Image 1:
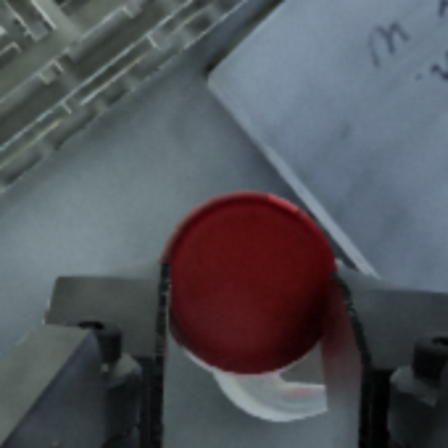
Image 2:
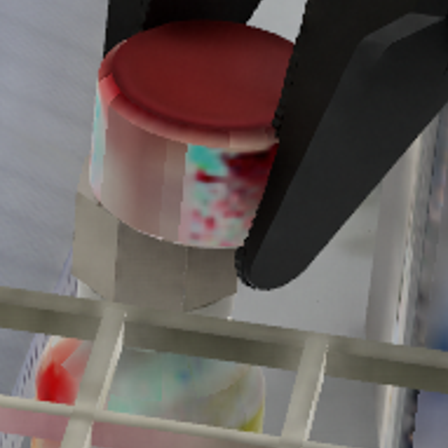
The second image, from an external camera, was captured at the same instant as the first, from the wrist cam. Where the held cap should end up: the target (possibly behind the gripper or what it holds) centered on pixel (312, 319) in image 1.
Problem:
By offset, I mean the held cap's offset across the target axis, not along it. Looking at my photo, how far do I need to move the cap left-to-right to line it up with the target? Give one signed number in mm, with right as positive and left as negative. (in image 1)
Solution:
+9.4 mm

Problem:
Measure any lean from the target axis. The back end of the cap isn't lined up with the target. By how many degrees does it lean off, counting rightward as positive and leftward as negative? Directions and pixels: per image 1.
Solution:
-2°

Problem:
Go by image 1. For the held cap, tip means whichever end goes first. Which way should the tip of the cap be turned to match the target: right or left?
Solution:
Left

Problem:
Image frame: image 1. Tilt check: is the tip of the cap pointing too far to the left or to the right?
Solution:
right

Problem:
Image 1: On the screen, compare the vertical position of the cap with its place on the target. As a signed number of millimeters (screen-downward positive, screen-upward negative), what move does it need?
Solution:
+3.3 mm

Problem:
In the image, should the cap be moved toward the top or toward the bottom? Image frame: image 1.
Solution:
Bottom

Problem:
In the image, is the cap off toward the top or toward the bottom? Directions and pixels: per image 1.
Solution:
Top
